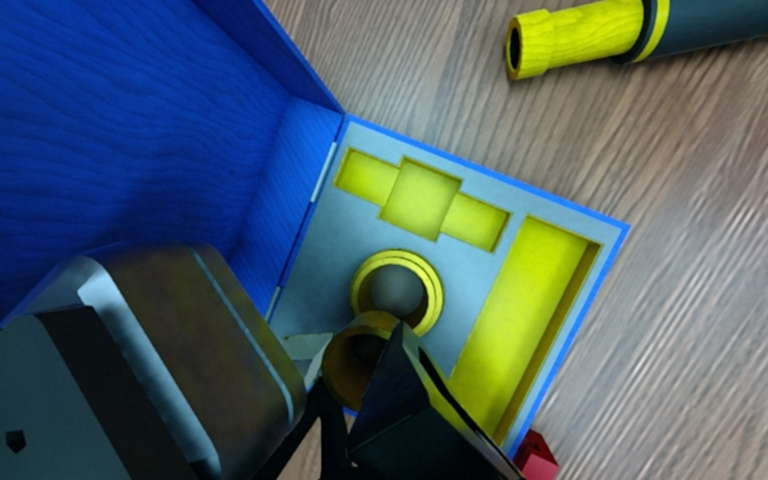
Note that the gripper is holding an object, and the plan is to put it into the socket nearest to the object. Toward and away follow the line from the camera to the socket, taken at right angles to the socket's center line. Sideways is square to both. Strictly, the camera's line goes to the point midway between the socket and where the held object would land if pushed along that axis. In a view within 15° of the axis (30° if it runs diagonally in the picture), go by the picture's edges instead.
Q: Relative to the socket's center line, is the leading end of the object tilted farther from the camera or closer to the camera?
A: closer
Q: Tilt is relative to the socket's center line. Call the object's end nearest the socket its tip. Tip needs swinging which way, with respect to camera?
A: Away from the camera.
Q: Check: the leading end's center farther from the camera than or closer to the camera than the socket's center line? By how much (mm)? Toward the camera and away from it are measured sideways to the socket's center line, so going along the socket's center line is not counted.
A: 19 mm farther
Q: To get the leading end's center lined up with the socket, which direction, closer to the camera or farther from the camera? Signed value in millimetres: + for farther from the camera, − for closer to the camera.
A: -19
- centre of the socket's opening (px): (392, 299)
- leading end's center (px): (377, 340)
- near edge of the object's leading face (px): (389, 312)
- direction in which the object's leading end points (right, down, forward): [0.13, -0.14, 0.98]
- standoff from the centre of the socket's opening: 20 mm
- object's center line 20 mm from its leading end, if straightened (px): (371, 356)
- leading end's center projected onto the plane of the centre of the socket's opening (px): (382, 328)
